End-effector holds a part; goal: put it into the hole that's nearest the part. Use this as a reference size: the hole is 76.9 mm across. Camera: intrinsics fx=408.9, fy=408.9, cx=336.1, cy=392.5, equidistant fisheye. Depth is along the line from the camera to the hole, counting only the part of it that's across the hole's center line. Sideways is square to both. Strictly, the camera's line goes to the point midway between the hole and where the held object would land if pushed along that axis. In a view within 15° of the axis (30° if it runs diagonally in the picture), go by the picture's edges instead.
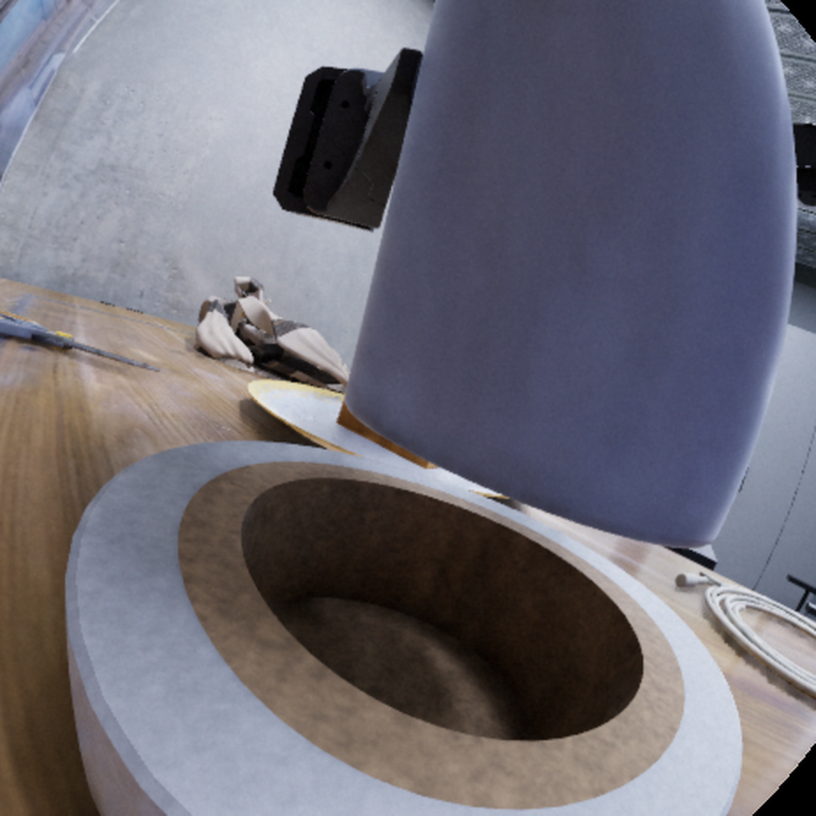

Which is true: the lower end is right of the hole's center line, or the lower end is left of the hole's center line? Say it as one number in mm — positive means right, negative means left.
4.2
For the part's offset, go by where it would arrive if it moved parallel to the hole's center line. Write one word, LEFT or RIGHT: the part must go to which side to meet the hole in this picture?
LEFT
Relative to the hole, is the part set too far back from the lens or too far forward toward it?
Too far back from the lens, 6.3 mm.
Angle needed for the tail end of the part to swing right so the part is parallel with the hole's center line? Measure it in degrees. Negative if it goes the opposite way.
1
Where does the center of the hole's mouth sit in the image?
(458, 569)
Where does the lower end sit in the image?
(532, 462)
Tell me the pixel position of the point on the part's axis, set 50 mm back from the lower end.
(598, 207)
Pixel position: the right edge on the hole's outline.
(640, 644)
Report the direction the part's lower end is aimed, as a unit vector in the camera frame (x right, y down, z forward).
[-0.29, 0.95, 0.12]
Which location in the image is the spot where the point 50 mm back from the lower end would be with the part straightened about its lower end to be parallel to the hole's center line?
(603, 210)
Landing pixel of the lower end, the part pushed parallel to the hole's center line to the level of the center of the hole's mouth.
(484, 566)
